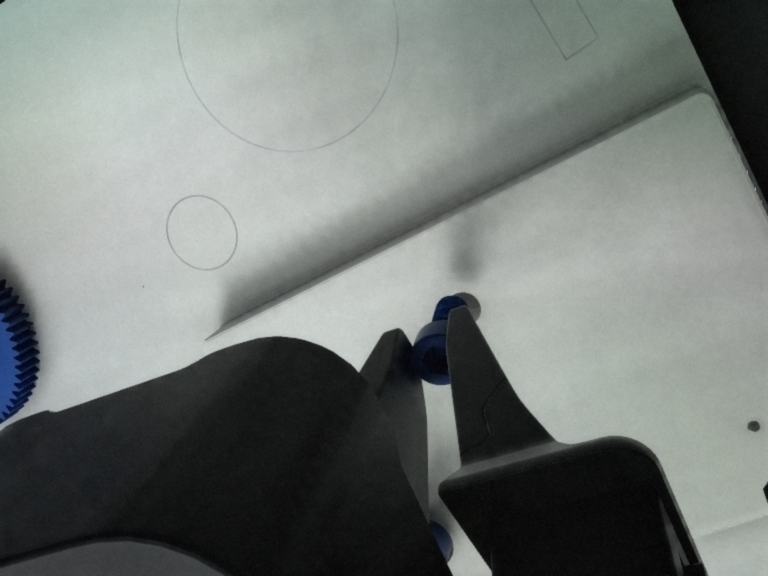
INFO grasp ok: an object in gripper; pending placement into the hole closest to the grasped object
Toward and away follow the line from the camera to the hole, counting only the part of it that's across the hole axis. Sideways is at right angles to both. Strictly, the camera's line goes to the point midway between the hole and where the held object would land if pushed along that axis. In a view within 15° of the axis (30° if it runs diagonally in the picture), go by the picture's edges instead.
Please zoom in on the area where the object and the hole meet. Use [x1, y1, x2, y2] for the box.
[380, 250, 520, 390]
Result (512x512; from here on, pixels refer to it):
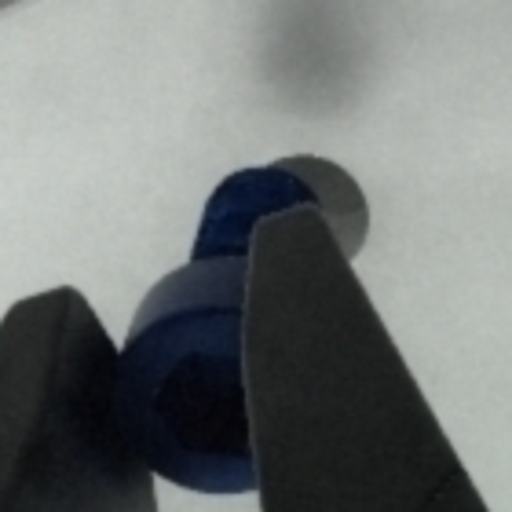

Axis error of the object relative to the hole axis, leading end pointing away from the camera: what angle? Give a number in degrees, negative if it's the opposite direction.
-3

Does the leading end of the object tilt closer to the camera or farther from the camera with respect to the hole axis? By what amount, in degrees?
closer, 3°

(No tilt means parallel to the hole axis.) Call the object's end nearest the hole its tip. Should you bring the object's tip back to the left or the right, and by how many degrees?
The right, 5°

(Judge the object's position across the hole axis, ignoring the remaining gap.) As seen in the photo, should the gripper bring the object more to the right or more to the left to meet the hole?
It should bring it more to the right.

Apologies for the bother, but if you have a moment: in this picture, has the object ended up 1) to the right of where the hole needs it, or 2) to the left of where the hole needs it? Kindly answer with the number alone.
2

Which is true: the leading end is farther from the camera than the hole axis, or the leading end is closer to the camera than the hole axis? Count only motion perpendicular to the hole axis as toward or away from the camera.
closer

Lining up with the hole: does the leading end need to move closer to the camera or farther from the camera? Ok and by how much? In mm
farther, 1.6 mm
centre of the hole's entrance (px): (304, 216)
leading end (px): (264, 218)
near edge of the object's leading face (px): (290, 169)
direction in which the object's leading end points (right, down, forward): [0.18, -0.36, 0.91]
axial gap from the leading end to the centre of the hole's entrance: 8.3 mm
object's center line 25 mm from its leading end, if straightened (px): (195, 346)
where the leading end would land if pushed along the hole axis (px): (283, 182)
